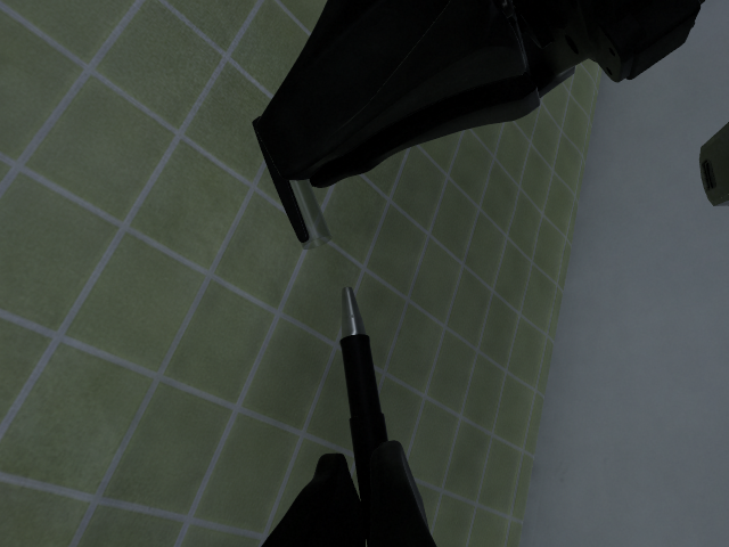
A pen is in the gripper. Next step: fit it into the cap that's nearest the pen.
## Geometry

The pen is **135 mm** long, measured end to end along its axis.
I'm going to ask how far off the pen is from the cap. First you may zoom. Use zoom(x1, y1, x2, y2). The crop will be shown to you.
zoom(230, 200, 440, 410)
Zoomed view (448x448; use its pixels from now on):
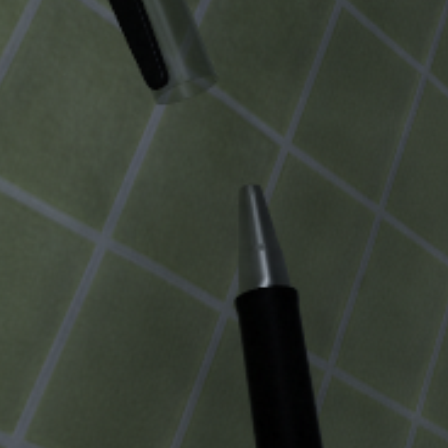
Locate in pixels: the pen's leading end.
(249, 187)
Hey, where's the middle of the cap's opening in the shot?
(187, 90)
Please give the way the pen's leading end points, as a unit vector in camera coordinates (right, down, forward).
[-0.15, -0.91, 0.39]
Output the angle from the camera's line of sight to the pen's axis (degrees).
68
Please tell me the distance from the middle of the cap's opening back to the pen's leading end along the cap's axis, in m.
0.017
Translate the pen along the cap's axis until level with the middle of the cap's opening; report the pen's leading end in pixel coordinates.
(204, 74)
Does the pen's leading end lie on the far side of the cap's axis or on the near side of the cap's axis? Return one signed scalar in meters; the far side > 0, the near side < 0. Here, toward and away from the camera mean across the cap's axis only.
-0.005
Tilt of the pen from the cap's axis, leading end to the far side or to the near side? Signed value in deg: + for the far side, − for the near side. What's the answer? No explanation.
14
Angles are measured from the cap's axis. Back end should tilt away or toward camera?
away
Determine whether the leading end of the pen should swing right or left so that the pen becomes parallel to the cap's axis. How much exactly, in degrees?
12° left
